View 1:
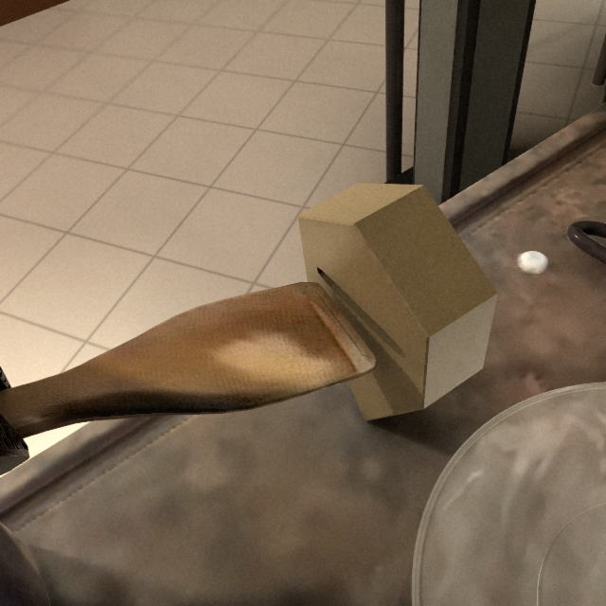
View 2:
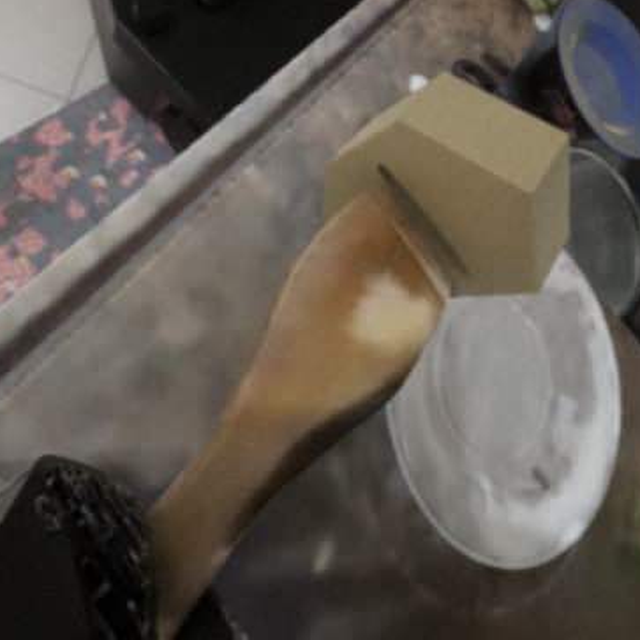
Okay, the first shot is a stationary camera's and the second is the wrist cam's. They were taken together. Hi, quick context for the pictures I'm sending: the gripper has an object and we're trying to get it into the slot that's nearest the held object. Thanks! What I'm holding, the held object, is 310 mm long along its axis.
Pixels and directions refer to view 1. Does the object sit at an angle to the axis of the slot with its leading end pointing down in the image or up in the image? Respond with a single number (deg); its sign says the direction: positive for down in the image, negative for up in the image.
13.5

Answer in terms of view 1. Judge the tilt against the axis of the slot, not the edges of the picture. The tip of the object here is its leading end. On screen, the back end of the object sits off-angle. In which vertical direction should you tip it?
Down

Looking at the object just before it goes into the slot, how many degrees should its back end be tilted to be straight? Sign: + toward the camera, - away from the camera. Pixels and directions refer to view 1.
-9.1°

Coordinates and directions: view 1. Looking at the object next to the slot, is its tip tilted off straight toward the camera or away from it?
Its tip is tilted off away from the camera.

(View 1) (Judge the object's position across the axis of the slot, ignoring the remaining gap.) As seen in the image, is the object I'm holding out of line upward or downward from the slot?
downward

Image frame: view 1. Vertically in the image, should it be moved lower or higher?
Higher

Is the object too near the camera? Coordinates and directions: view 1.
No
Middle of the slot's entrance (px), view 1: [358, 310]
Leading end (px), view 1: [346, 320]
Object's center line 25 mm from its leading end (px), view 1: [296, 335]
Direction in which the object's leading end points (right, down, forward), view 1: [0.88, -0.23, 0.42]
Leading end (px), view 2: [414, 234]
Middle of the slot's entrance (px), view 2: [424, 222]
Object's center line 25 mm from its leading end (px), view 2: [390, 266]
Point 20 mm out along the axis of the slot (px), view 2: [400, 253]
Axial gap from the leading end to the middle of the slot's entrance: 6.9 mm
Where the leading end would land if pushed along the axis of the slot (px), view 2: [422, 224]
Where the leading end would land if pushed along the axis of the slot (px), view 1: [358, 313]
